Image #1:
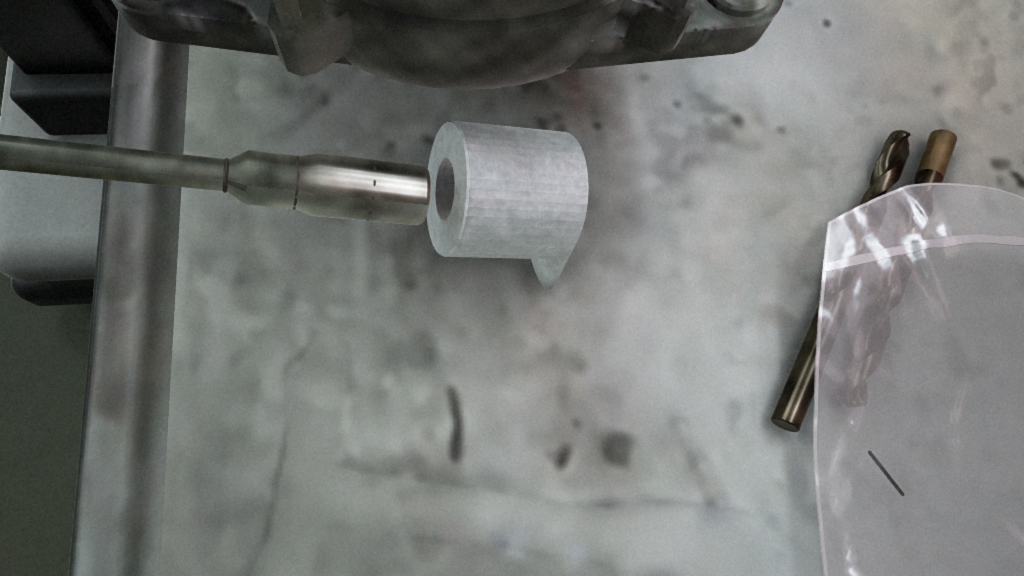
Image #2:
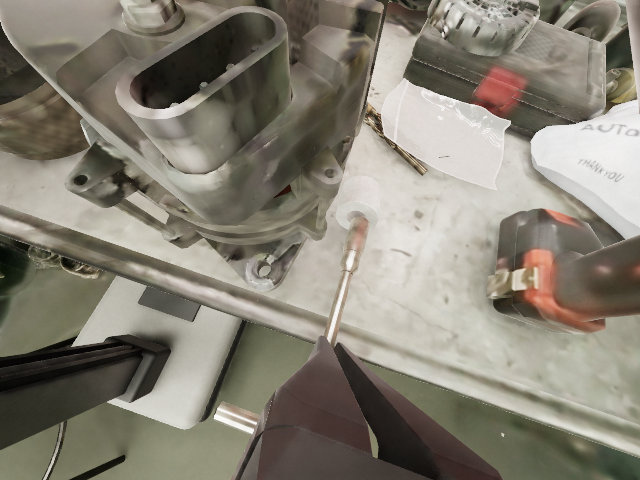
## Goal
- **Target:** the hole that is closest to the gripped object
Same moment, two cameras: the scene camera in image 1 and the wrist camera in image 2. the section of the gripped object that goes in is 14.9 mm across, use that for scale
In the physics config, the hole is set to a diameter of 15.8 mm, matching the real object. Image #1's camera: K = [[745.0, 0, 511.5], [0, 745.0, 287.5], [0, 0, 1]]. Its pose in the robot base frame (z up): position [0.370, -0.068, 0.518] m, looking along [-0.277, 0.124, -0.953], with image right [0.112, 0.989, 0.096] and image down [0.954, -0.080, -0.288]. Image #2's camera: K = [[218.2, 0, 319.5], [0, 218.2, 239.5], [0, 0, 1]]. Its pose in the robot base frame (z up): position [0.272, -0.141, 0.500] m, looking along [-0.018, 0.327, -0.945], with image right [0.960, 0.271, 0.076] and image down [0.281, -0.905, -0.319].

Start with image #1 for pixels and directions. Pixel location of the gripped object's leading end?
(423, 195)
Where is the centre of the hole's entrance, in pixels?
(444, 189)
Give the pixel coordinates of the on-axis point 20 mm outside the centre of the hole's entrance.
(366, 184)
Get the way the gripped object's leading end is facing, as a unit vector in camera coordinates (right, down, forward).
[0.93, 0.06, 0.35]
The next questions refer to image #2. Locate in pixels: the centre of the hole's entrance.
(356, 217)
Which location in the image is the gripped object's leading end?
(360, 222)
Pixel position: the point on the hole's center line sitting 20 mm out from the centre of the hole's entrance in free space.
(352, 237)
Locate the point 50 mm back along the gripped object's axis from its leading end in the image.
(345, 279)
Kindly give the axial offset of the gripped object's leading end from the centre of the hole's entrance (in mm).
7 mm
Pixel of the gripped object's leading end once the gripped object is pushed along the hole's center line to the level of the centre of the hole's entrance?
(361, 216)
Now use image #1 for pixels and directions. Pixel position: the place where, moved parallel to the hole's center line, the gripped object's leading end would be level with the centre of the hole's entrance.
(449, 197)
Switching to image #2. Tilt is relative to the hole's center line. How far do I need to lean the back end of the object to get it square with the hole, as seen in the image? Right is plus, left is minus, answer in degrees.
4°
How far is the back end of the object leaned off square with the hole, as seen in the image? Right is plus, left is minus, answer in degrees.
-4°
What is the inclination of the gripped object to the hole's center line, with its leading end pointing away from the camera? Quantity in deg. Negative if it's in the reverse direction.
-1
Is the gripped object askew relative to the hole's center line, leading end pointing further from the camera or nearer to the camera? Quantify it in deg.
Nearer, 1°
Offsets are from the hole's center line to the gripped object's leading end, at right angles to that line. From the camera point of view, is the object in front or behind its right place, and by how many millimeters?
In front, 2 mm
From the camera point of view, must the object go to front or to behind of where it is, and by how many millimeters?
To behind, 2 mm
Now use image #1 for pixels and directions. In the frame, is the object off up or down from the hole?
down
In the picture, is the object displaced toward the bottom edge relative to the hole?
Yes
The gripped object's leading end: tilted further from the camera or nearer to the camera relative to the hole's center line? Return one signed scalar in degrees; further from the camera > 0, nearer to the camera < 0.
-3
